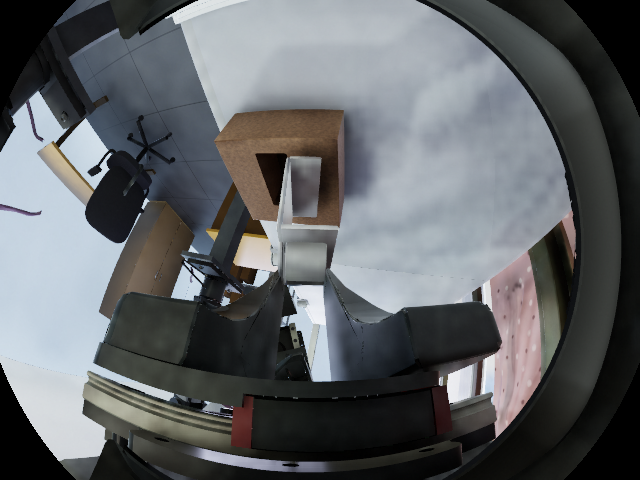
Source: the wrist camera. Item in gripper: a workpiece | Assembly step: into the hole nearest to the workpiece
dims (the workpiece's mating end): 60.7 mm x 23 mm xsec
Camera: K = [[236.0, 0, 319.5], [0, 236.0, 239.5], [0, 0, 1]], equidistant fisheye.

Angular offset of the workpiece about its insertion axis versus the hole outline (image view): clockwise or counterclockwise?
clockwise

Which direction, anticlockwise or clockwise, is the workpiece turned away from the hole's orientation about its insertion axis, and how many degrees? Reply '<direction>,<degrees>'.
clockwise,7

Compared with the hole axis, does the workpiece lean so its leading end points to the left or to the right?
Left

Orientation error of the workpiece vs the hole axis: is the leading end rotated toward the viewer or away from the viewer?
Away

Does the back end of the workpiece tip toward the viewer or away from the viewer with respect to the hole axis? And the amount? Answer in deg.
8° toward

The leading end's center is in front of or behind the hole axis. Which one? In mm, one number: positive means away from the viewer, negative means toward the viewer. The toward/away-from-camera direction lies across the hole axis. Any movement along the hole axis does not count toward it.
-12.4

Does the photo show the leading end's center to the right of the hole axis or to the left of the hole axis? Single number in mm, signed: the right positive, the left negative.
19.5
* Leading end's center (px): (303, 188)
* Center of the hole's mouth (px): (279, 182)
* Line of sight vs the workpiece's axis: 44°
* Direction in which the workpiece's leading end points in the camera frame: [-0.01, -0.83, 0.56]
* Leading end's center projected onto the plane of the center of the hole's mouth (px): (305, 180)
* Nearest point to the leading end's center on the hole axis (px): (276, 190)
